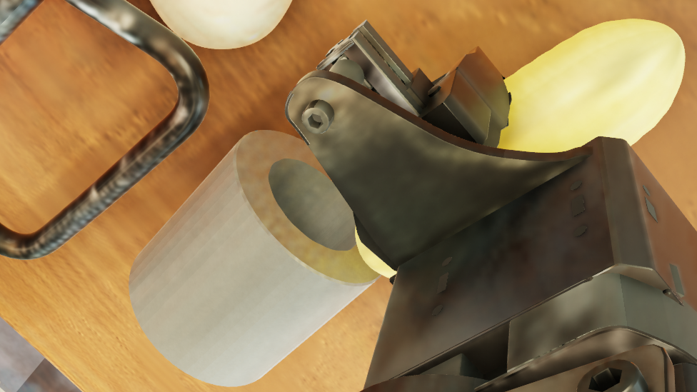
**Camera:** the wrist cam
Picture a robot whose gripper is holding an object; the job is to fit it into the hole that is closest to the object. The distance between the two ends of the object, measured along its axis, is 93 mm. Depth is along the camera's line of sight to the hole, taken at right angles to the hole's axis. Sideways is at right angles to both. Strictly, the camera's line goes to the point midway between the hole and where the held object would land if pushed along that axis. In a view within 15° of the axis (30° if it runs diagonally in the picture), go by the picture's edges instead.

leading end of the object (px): [367, 256]
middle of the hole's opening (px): [316, 203]
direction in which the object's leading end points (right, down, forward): [-0.70, 0.54, 0.47]
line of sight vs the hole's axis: 60°
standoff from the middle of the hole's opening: 0.002 m
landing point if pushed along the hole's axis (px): [363, 260]

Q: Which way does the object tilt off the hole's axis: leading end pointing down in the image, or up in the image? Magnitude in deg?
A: up, 5°

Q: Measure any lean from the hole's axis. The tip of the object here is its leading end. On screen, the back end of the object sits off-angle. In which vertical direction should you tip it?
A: Up

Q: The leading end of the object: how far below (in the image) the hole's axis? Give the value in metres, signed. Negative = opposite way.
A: 0.020
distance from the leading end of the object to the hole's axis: 0.021 m
